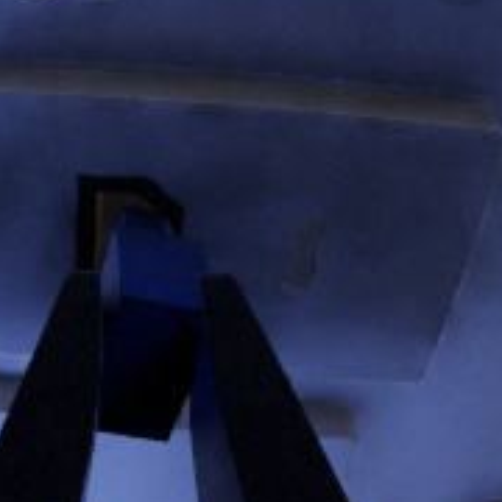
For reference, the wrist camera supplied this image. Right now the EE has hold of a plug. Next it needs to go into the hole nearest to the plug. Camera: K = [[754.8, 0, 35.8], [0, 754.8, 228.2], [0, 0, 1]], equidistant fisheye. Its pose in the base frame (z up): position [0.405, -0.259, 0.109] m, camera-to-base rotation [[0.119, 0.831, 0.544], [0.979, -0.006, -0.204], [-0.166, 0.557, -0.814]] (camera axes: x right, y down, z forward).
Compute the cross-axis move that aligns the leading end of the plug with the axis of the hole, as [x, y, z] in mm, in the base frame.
[-0.3, -1.4, 0.0]

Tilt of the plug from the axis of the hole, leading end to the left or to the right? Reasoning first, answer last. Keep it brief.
Leading end at (134, 258)
20 mm back along its center line: (142, 340)
If it were straight, that would be at (124, 350)
The difference has a component of 17.3 px to the right
At about 7.83 px/mm, that's 17.3 / 7.83 = 2.2 mm
Its rear end leans asin(2.2 / 20) = 6° that way, so its leading end points to the left
Answer: Left

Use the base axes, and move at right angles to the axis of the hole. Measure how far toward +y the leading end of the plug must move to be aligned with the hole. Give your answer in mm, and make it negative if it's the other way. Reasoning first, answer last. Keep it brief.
Move to the right ≈ -1.5 mm, along [0.14, 0.99, 0.00]
Move further from the camera ≈ -0.1 mm, along [0.99, -0.14, 0.00]
y: -1.5 × 0.99 + -0.1 × -0.14 = -1.5 mm
Answer: -1.5

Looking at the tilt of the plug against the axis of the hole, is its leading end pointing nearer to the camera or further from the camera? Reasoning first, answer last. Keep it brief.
Leading end at (134, 258)
20 mm back along its center line: (142, 340)
If it were straight, that would be at (124, 350)
The difference has a component of 10.7 px nearer to the camera
At about 5.74 px/mm, that's 10.7 / 5.74 = 1.9 mm
Its rear end leans asin(1.9 / 20) = 5° that way, so its leading end points further from the camera
Answer: Further
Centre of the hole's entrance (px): (125, 246)
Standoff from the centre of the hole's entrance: 2.7 mm
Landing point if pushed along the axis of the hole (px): (135, 248)
